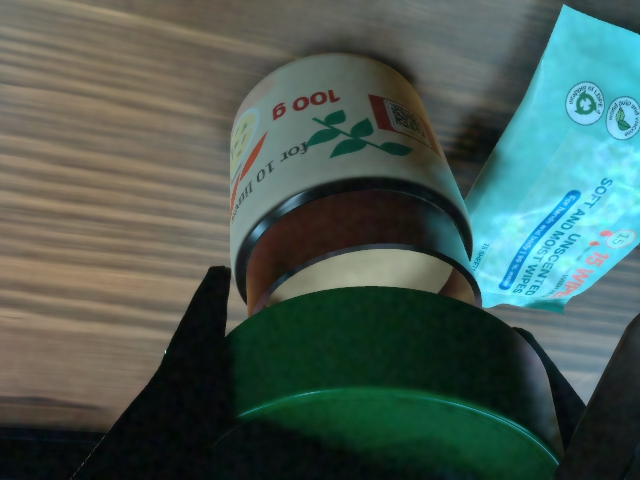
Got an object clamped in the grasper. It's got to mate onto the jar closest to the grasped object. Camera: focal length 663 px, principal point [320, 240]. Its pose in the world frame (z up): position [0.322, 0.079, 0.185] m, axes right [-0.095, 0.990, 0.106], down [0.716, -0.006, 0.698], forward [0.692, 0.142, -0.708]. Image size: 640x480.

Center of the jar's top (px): [366, 326]
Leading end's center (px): [373, 407]
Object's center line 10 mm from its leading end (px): [373, 452]
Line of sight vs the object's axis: 54°
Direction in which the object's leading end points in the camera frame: [0.06, -0.65, 0.76]
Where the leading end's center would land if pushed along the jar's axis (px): [350, 282]
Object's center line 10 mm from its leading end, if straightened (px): [381, 454]
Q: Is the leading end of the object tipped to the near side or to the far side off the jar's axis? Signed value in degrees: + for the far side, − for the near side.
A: 6
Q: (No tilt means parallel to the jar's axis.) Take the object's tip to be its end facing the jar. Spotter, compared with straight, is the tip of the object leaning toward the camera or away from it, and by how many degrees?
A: Away from the camera, 6°
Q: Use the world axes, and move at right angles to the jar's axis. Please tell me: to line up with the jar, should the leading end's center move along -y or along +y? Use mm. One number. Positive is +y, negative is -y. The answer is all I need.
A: 6.3
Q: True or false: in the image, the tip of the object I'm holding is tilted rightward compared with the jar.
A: True
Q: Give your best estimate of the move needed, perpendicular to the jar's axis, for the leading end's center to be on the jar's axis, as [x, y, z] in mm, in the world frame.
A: [16.7, 6.3, 0.0]
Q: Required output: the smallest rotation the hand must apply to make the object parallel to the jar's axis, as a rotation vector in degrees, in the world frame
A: [-10, 3, 0]
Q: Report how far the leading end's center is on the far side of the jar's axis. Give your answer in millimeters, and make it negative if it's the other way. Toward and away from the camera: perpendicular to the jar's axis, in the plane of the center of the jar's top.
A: -17.7
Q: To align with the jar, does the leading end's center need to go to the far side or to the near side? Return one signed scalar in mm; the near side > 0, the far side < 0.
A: -17.7
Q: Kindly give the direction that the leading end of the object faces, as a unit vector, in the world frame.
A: [0.06, 0.17, -0.98]
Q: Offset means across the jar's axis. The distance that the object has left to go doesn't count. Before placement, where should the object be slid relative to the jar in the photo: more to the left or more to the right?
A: It should be slid more to the right.
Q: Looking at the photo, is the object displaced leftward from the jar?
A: Yes
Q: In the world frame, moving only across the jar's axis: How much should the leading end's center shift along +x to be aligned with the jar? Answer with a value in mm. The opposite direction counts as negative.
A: 16.7
